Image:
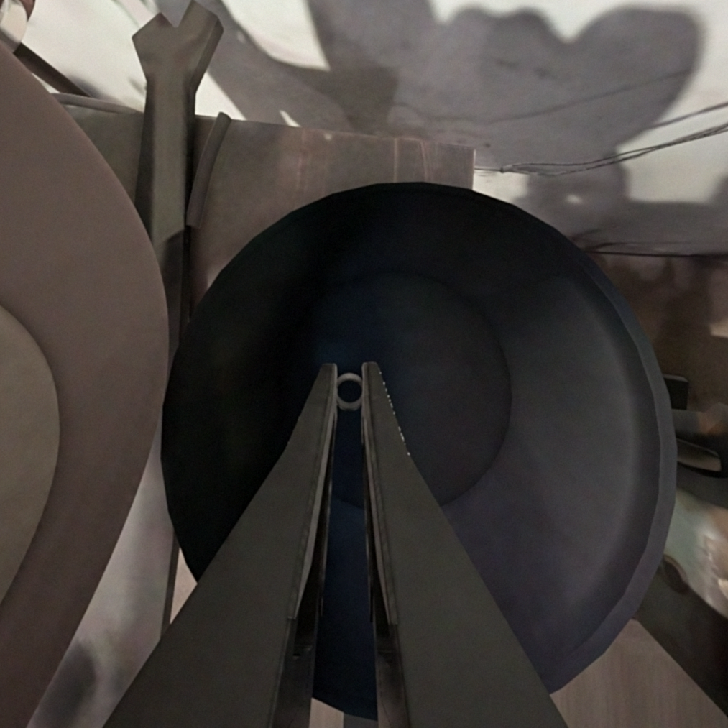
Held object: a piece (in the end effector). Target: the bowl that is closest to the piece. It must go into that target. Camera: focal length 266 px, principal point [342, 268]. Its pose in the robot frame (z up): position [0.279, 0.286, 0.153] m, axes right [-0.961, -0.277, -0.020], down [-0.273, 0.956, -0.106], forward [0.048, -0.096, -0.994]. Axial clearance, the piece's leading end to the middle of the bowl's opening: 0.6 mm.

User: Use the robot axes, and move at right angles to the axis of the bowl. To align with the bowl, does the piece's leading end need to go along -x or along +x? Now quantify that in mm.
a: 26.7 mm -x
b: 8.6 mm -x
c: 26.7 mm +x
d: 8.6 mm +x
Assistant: a

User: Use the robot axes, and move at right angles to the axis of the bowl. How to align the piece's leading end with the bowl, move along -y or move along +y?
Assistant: +y

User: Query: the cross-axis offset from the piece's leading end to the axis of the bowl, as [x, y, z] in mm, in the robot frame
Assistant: [-26.7, 6.4, 0.0]

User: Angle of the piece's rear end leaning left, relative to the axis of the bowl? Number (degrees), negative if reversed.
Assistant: +1

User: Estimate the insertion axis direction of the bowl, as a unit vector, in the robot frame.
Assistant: [0.00, 0.00, -1.00]

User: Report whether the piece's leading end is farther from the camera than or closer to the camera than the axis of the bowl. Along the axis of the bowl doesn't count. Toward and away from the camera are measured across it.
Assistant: closer

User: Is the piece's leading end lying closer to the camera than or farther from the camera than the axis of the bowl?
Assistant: closer

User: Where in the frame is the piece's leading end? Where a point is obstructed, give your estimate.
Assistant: [349, 389]

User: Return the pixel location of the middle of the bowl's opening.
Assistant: [413, 426]

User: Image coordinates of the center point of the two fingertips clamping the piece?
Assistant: [349, 371]

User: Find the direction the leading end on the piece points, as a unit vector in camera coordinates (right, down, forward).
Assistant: [0.04, 0.09, 0.99]

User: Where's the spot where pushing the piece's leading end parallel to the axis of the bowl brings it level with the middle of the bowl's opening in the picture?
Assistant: [349, 388]
